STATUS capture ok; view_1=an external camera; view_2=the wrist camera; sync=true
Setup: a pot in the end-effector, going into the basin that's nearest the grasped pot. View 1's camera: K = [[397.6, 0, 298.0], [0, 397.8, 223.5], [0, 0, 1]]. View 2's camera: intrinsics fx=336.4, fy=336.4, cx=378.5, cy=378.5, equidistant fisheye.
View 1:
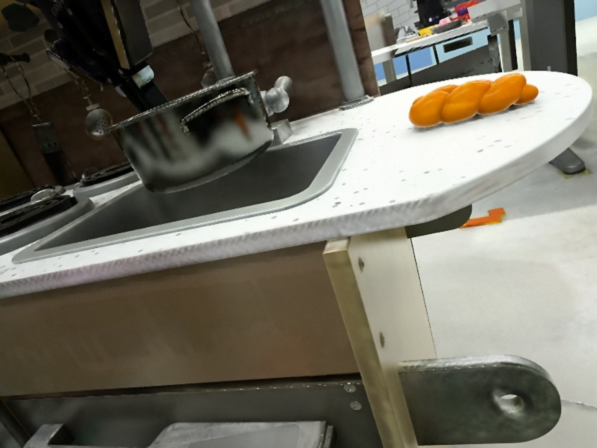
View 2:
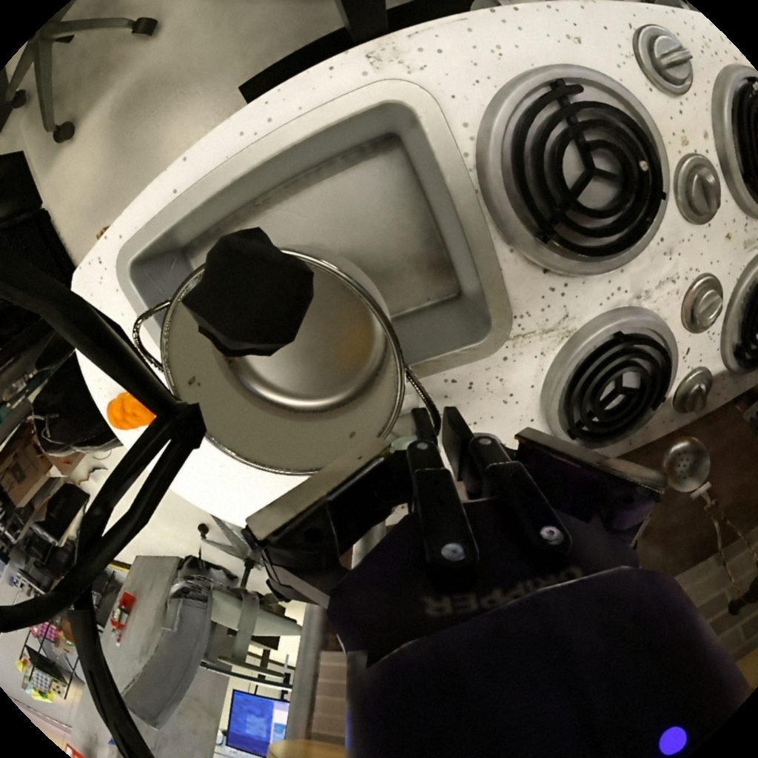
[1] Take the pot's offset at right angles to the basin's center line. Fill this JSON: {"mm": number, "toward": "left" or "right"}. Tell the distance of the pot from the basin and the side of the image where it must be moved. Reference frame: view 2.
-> {"mm": 7.5, "toward": "left"}

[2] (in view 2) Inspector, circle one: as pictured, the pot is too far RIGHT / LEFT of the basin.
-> Right

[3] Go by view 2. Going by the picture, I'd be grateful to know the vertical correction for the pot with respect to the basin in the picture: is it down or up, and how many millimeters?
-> Up, 26.7 mm

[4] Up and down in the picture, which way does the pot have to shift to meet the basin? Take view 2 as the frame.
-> Up

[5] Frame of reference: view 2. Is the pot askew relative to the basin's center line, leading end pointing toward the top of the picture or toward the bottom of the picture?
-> Down

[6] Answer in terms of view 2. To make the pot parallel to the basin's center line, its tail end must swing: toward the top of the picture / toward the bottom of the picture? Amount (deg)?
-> 3.6 deg down
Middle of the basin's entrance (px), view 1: (199, 186)
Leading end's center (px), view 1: (214, 167)
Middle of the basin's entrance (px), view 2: (288, 291)
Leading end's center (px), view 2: (300, 334)
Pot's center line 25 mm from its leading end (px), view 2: (290, 351)
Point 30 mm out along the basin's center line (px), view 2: (272, 309)
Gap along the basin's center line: 7.1 mm
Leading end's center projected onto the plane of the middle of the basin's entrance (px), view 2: (303, 329)
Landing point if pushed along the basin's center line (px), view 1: (217, 174)

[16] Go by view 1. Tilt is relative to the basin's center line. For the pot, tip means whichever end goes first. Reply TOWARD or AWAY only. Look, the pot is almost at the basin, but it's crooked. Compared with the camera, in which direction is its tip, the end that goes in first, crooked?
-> AWAY
